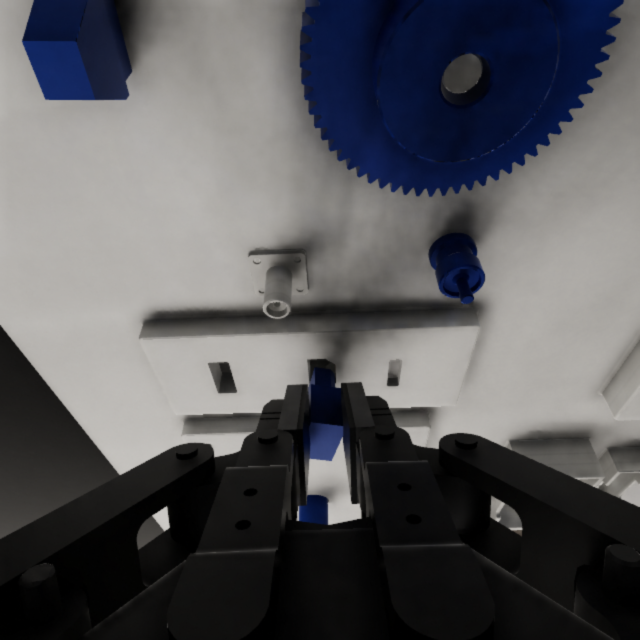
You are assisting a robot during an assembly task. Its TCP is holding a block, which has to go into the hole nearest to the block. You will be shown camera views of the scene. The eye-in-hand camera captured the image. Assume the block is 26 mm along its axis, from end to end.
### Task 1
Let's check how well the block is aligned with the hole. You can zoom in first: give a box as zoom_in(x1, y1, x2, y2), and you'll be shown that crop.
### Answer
zoom_in(230, 330, 390, 490)
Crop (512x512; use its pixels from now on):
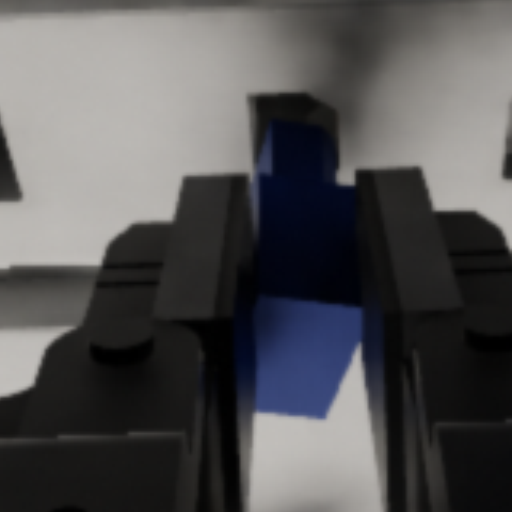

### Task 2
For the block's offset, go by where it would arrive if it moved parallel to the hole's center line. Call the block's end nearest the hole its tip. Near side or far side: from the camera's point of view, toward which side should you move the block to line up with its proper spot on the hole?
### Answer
Near side

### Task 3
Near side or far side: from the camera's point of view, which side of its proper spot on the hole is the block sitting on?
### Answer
Far side

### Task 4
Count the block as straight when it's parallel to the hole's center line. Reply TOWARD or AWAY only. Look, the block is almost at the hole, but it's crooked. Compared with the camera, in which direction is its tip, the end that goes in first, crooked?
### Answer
AWAY

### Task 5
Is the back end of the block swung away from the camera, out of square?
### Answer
No

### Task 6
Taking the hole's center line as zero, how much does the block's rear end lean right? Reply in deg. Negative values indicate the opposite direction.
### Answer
0
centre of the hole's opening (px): (294, 143)
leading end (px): (289, 169)
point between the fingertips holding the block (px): (307, 286)
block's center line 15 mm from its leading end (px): (291, 273)
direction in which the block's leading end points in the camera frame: [-0.02, -0.67, 0.74]
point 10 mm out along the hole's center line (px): (295, 215)
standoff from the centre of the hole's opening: 1.2 mm
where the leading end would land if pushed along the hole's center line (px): (289, 161)
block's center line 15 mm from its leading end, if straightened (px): (291, 280)
